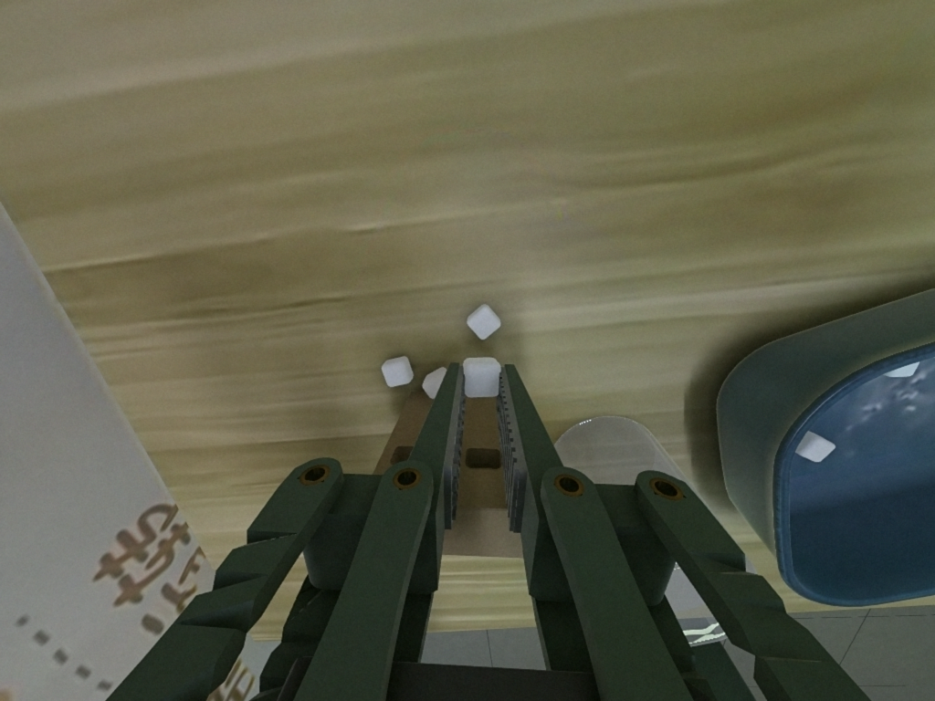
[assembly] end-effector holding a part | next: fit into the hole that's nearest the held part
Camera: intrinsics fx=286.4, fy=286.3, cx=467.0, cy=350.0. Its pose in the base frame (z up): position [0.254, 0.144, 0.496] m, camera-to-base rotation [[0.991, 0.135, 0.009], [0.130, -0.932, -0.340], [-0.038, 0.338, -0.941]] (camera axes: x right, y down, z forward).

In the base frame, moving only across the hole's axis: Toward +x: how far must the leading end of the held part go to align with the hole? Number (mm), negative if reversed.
1.9
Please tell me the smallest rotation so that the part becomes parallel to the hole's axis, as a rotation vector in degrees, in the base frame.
[4, 0, 0]
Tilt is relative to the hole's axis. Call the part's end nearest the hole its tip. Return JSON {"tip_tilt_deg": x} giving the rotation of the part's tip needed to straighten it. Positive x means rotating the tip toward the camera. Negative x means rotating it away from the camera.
{"tip_tilt_deg": -4}
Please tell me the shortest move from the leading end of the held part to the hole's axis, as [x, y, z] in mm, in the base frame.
[1.9, 0.2, 7.0]
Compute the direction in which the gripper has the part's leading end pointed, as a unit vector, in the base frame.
[0.12, -0.99, 0.07]
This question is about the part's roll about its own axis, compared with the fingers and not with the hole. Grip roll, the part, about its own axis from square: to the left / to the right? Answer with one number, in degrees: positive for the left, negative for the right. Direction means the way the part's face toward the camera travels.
-9
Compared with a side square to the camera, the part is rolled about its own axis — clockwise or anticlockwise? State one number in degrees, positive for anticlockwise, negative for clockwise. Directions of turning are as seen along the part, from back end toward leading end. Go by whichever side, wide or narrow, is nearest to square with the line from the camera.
11
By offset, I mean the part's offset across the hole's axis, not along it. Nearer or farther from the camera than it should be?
farther
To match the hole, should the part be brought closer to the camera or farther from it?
Closer
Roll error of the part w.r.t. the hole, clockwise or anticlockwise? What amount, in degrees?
anticlockwise, 10°
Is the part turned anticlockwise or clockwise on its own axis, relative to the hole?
anticlockwise
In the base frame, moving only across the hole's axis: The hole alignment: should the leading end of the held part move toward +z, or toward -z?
+z
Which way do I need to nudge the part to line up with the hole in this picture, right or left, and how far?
Right, 2.1 mm
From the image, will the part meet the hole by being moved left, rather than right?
No
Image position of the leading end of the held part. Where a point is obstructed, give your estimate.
(480, 393)
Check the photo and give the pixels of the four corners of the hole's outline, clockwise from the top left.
(465, 447), (500, 449), (502, 469), (464, 467)
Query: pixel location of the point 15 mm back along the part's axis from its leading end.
(481, 362)
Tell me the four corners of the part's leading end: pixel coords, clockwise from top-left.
(462, 388), (494, 387), (500, 398), (465, 399)
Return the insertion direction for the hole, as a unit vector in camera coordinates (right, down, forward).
[-0.01, 0.94, 0.34]
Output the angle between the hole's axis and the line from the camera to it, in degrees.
50°
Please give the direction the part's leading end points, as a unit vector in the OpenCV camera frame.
[-0.02, 0.96, 0.28]
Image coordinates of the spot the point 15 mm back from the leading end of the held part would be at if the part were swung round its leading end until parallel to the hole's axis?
(481, 363)
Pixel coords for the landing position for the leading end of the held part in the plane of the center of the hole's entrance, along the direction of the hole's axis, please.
(479, 448)
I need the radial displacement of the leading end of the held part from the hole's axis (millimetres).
7.3 mm
